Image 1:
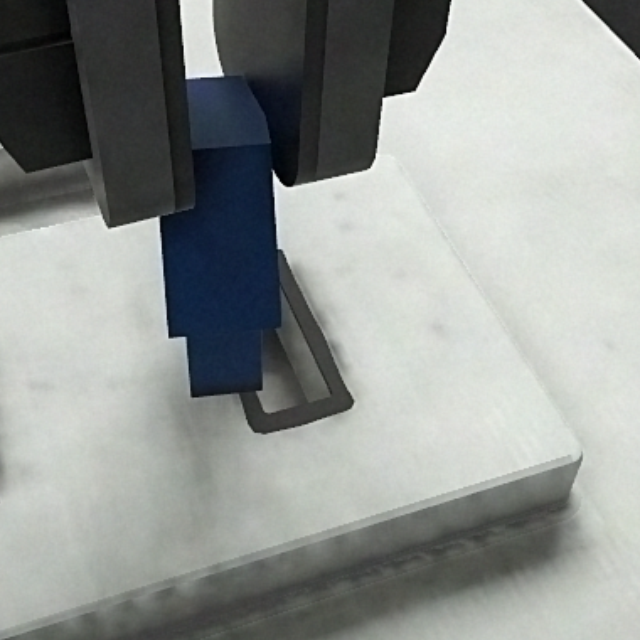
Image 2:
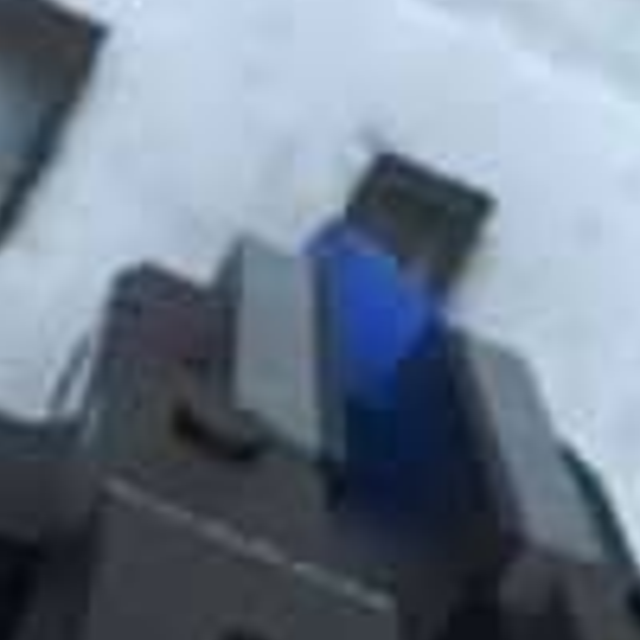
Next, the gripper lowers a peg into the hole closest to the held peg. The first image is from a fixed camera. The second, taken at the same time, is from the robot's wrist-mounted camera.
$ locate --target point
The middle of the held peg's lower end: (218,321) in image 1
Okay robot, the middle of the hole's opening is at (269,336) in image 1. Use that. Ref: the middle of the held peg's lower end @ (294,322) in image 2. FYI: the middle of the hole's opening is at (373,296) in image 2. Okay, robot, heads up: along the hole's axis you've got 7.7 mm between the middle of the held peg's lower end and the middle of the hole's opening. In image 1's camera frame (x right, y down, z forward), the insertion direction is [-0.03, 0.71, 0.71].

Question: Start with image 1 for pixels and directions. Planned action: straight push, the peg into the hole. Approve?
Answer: Not yet. Turn the peg 11.5° counterclockwise, as seen from its back end. Move the peg 5.3 mm right and 4.5 mm farther from the camera. Then guide it straight in.
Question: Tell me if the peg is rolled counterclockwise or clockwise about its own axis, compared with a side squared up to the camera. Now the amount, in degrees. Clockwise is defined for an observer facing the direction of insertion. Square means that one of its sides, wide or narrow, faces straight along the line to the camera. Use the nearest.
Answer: Counterclockwise, 3.2°
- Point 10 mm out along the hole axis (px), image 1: (270,272)
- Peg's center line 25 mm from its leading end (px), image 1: (208,120)
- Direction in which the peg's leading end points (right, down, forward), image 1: [-0.02, 0.72, 0.69]
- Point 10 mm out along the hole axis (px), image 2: (381,337)
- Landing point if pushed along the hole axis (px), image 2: (292,292)
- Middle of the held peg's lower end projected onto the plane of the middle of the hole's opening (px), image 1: (219,369)
